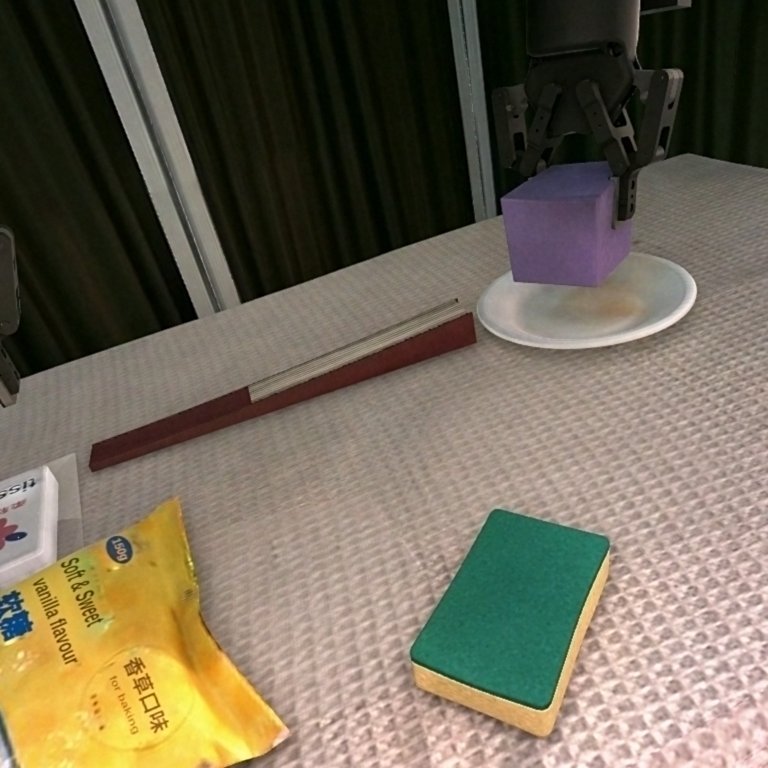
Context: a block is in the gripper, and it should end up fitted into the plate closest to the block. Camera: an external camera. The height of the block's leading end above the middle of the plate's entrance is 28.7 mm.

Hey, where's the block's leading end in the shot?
(572, 267)

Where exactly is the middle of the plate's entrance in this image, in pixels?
(578, 293)

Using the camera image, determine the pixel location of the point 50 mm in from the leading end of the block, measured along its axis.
(567, 208)

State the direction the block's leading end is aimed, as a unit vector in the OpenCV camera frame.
[0.24, 0.79, 0.56]

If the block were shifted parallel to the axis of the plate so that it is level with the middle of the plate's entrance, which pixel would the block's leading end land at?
(574, 299)

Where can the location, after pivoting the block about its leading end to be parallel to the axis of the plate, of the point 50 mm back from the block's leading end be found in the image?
(569, 206)

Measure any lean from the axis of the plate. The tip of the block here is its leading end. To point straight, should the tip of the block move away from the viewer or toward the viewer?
toward

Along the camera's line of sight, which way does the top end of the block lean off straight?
Toward the camera

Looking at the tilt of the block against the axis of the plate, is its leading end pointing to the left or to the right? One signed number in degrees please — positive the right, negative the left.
2.0

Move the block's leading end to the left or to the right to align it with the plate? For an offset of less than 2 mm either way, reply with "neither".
Right

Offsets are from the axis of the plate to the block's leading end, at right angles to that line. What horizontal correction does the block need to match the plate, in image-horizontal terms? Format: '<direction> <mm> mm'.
right 3 mm

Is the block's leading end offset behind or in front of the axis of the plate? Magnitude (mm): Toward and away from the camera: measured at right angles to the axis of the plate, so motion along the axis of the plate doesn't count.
In front, 10 mm
